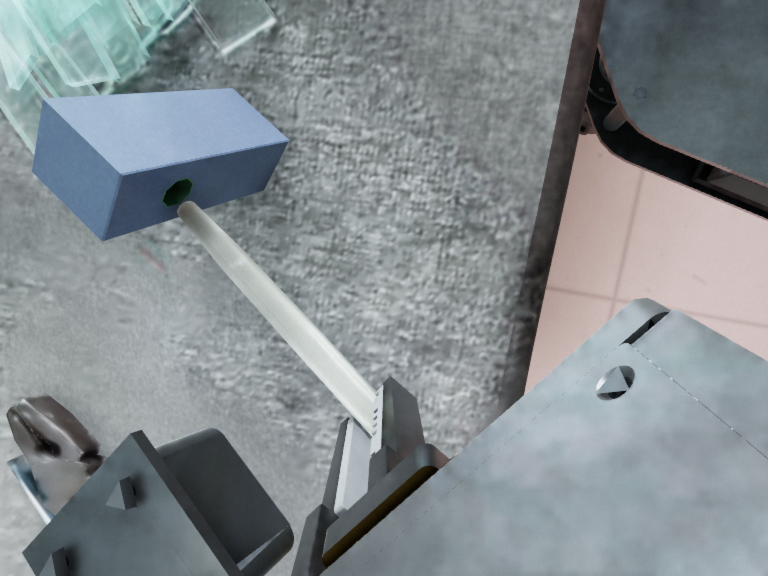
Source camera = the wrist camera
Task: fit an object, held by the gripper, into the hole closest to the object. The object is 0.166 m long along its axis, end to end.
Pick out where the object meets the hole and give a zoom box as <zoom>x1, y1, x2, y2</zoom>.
<zoom>120, 140, 240, 260</zoom>
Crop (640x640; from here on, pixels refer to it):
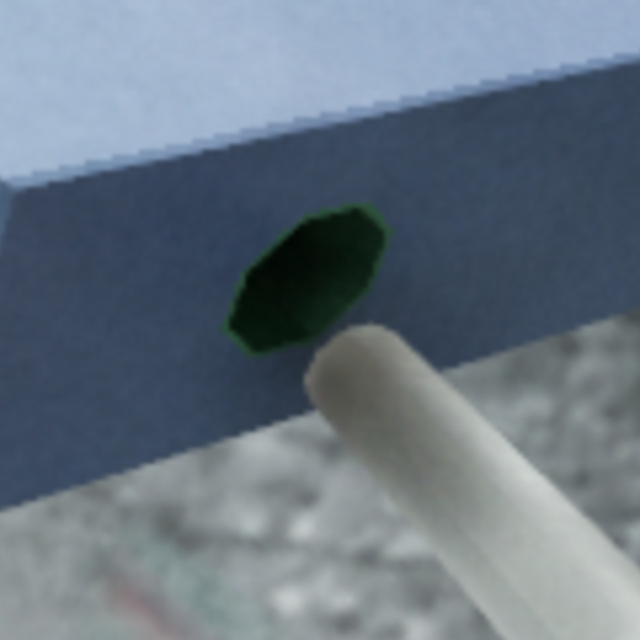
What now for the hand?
Tilt the object's back end 3.3° toward the top of the picture, pivoting on its leading end. Shift the object 2 mm toward the top of the picture and 8 mm toward the viewer. Then guide it straight in.
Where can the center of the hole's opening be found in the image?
[308, 280]
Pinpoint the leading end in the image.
[345, 357]
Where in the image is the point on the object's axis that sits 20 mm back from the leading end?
[542, 572]
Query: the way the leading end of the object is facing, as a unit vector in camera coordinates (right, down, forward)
[-0.69, -0.71, 0.14]
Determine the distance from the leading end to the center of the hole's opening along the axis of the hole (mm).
1 mm
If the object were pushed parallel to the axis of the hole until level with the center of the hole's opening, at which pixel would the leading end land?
[333, 346]
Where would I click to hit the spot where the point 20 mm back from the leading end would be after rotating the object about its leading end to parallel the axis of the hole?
[558, 562]
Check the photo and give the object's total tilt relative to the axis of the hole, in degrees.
3.7°
